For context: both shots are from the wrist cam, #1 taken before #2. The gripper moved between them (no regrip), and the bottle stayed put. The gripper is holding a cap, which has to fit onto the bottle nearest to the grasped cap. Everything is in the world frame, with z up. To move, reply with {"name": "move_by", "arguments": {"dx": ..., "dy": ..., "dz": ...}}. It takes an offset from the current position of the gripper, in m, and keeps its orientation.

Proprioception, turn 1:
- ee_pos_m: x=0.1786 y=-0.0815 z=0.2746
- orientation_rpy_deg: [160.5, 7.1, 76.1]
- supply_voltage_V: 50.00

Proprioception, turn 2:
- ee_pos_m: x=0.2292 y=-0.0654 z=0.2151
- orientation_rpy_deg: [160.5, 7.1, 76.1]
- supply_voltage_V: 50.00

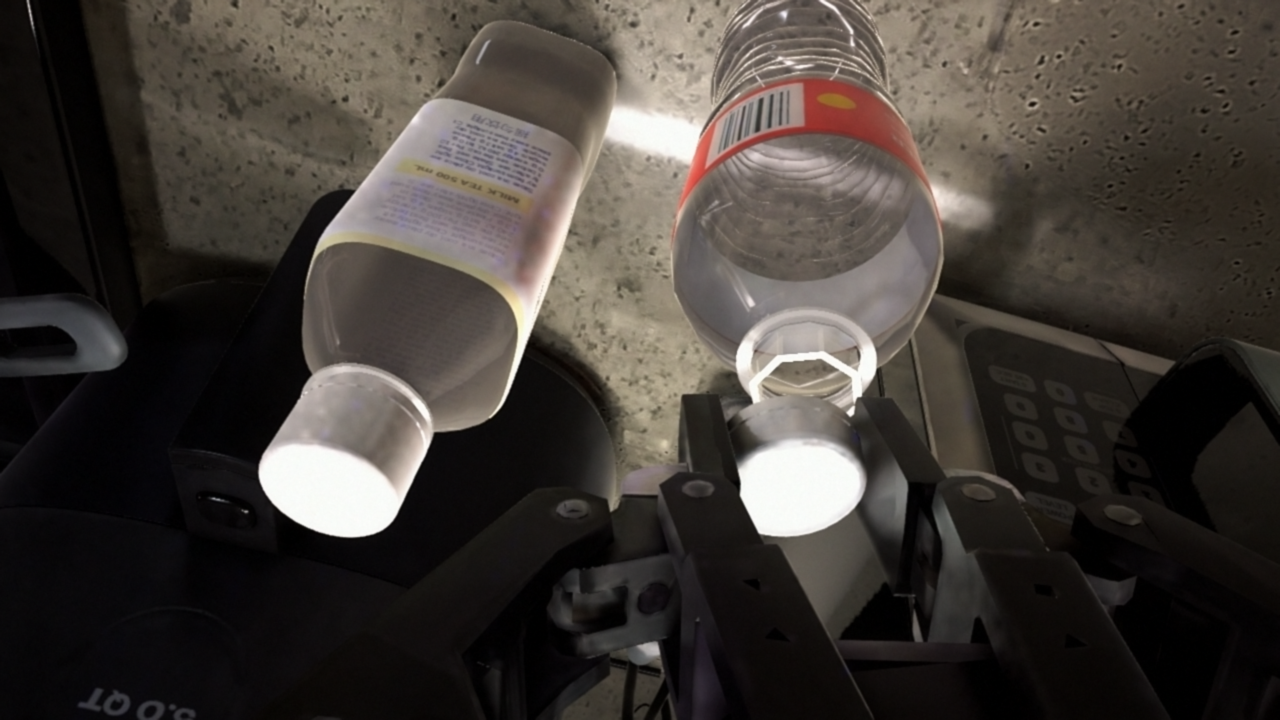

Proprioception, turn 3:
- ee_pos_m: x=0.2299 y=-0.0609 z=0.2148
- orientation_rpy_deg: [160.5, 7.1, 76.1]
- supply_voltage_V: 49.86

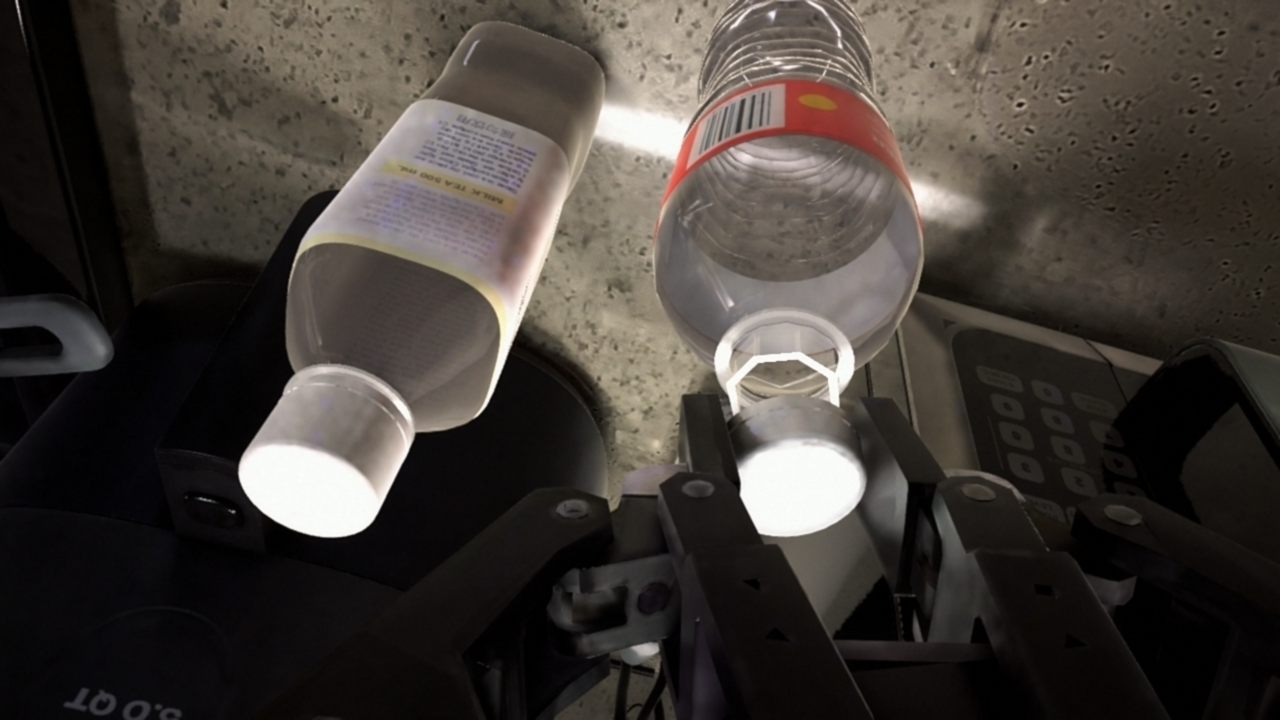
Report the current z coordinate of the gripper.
0.2148 m

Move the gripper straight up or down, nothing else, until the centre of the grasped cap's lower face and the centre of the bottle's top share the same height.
{"name": "move_by", "arguments": {"dx": 0.0000, "dy": 0.0000, "dz": -0.0105}}

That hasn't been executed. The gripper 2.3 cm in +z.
{"name": "move_by", "arguments": {"dx": 0.0000, "dy": 0.0000, "dz": 0.0230}}
